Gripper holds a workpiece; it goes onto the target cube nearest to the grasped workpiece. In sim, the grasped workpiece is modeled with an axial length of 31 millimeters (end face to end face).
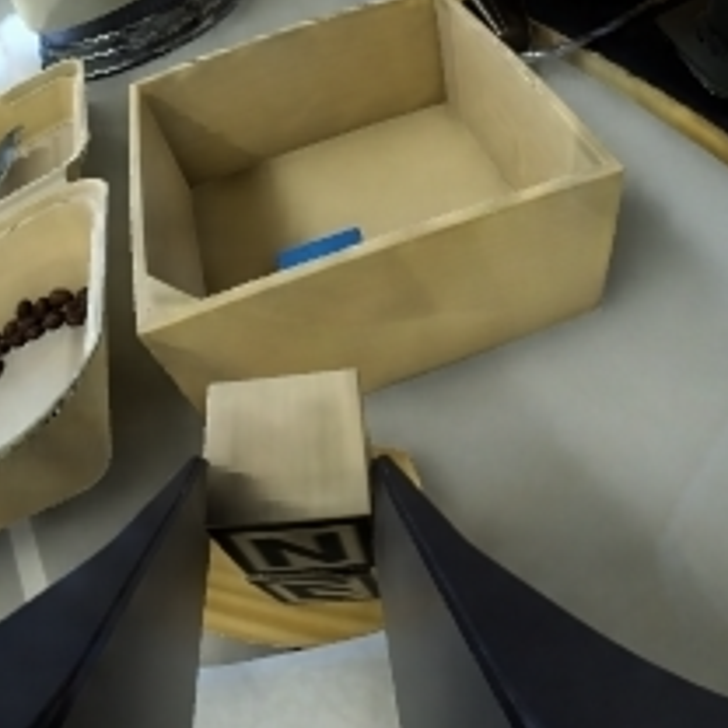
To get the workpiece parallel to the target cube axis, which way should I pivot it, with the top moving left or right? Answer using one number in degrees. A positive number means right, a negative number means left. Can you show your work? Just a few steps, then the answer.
Leading end at (311, 509)
30 mm back along its center line: (285, 445)
If it were straight, that would be at (269, 455)
The difference has a component of 15.2 px right
At about 5.44 px/mm, that's 15.2 / 5.44 = 2.8 mm
Its top leans asin(2.8 / 30) = 5° that way, so its leading end points left
Answer: -5
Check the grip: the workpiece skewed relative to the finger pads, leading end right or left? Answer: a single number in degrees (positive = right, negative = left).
9
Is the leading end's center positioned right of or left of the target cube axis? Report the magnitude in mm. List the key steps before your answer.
Leading end at (311, 509), target cube at (304, 516)
Gap along the axis ≈ 5.2 mm
Pushed straight on, it lands at (317, 516)
Its miss has a component of 12.3 px right
Scale that way ≈ 4.31 px/mm
Offset = 12.3 / 4.31 = 2.9 mm
Answer: Right, 2.9 mm
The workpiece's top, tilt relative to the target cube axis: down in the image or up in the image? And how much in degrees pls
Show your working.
Leading end at (311, 509)
30 mm back along its center line: (285, 445)
If it were straight, that would be at (269, 455)
The difference has a component of 9.6 px up in the image
At about 5.19 px/mm, that's 9.6 / 5.19 = 1.8 mm
Its top leans asin(1.8 / 30) = 3° that way, so its leading end points down in the image
Answer: Up, 3°
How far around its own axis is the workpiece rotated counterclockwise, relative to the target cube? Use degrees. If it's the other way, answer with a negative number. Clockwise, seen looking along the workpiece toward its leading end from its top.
3
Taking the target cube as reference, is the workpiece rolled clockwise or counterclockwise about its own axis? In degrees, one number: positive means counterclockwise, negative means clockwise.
3
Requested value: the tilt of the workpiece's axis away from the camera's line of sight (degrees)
24°
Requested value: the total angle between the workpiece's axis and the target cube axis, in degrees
6°
